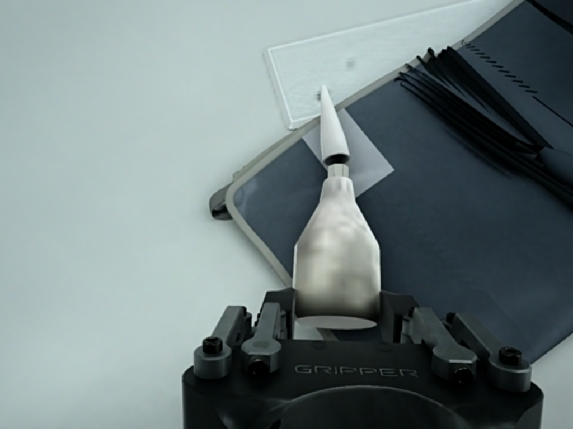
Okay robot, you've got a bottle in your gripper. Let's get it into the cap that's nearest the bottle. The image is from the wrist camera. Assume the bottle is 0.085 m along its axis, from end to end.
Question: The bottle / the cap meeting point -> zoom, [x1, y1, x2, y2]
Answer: [300, 140, 400, 240]
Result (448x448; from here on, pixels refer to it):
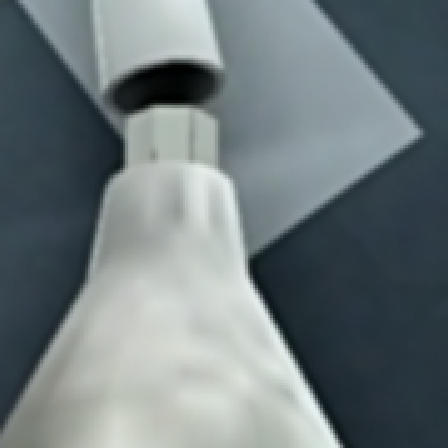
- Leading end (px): (170, 127)
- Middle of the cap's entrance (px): (163, 89)
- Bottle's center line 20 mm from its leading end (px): (168, 273)
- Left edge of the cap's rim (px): (111, 100)
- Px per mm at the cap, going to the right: 8.0
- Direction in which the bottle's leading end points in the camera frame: [0.06, -0.92, 0.38]
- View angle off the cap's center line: 62°
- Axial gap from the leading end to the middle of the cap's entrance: 5.0 mm
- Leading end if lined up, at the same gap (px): (170, 124)
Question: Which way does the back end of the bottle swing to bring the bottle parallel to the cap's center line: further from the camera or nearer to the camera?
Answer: Further
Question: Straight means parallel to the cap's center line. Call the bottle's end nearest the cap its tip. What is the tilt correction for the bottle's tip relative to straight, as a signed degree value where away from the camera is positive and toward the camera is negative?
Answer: -2°
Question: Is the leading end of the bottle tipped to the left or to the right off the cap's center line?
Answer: Right
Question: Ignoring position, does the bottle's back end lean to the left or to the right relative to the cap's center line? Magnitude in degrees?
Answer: 10° left
